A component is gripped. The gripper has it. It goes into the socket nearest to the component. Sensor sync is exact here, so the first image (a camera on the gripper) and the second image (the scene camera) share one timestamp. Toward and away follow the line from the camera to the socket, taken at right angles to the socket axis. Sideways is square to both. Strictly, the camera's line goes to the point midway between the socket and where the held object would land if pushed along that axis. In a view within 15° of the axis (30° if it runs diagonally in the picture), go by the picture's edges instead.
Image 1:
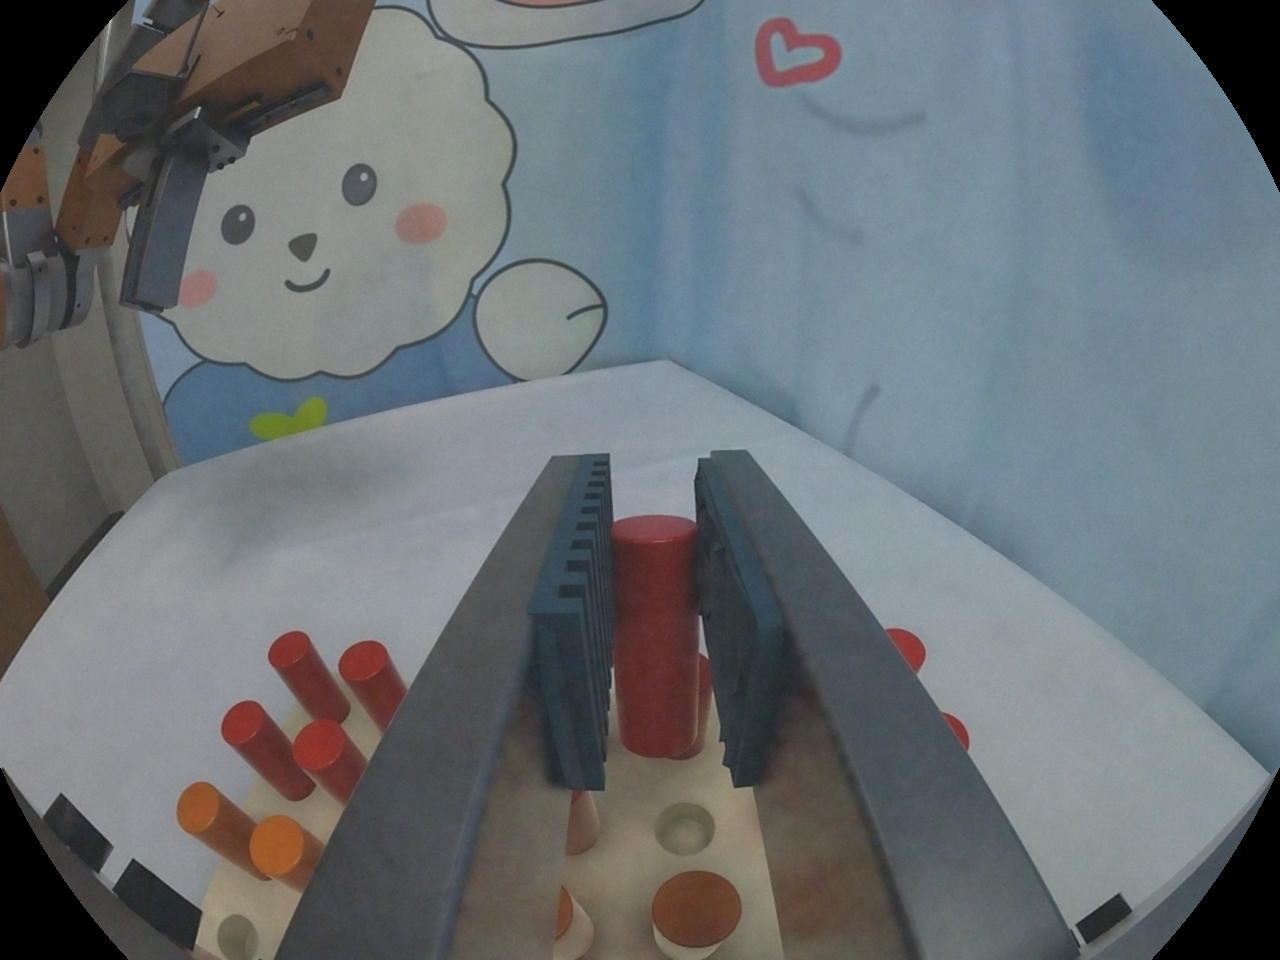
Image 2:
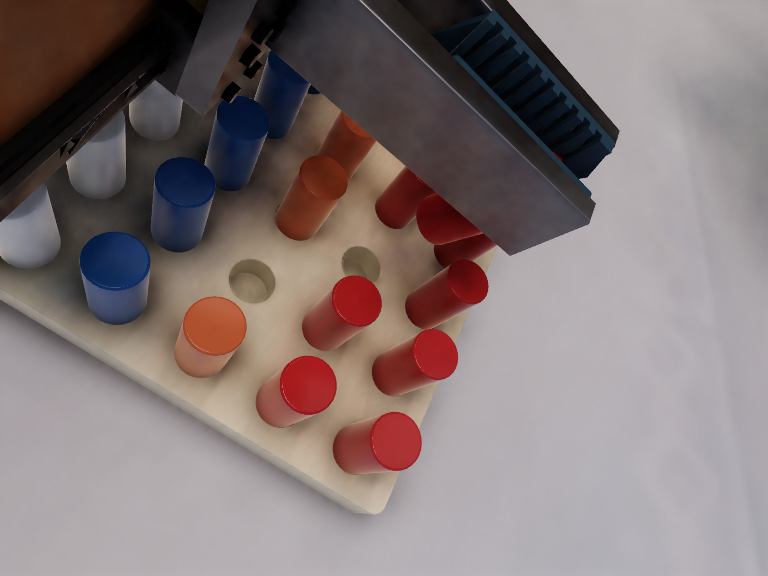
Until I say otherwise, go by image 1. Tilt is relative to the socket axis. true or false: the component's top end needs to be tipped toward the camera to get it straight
true
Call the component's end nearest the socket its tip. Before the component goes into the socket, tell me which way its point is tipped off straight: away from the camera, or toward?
Toward
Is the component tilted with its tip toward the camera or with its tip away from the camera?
It's tilted 18° with its tip toward the camera.
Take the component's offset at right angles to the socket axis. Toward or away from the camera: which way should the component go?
Toward the camera
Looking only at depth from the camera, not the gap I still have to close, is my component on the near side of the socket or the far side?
It's on the far side.
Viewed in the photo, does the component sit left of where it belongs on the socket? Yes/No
Yes
